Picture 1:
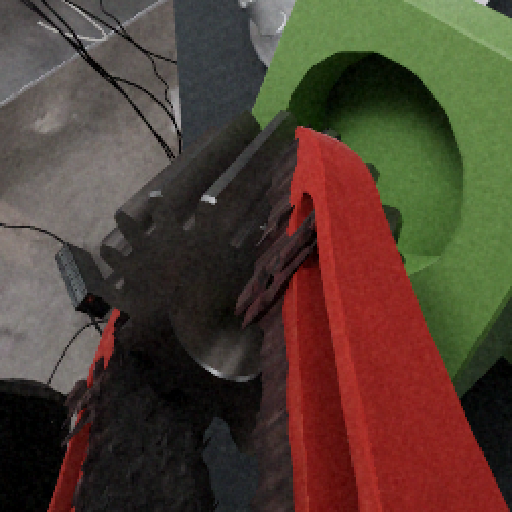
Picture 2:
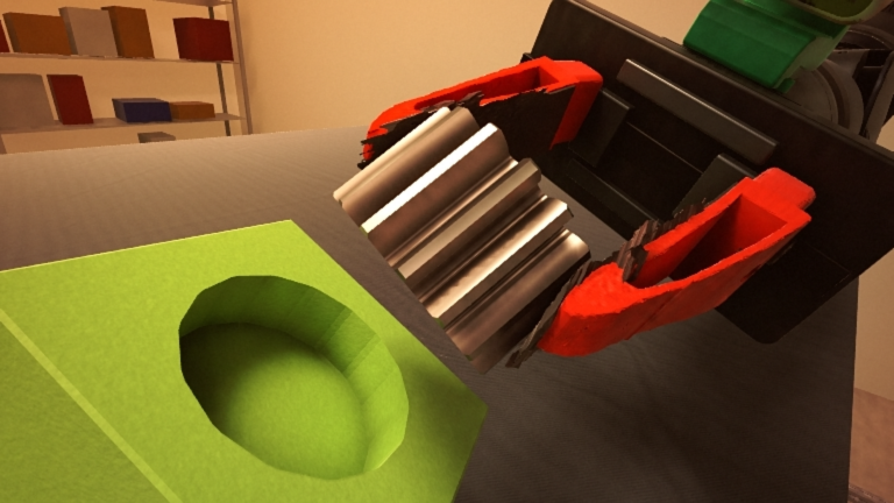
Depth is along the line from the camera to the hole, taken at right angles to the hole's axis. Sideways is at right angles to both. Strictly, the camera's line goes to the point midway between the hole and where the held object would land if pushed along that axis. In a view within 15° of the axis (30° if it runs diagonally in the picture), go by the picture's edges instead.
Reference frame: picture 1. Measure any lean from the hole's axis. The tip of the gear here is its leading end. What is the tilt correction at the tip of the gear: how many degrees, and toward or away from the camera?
10.6° toward the camera
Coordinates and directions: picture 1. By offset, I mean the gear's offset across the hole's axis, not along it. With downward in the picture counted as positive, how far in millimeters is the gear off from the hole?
+6 mm
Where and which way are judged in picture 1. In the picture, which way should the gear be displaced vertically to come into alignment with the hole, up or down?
Up
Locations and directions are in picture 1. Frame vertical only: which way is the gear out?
Toward the bottom
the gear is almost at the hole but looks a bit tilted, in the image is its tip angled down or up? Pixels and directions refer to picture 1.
its tip is angled up.
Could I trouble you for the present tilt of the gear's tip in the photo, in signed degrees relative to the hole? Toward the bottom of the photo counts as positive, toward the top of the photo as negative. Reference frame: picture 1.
-24.9°
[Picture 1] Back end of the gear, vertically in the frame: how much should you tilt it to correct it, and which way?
24.9°, up
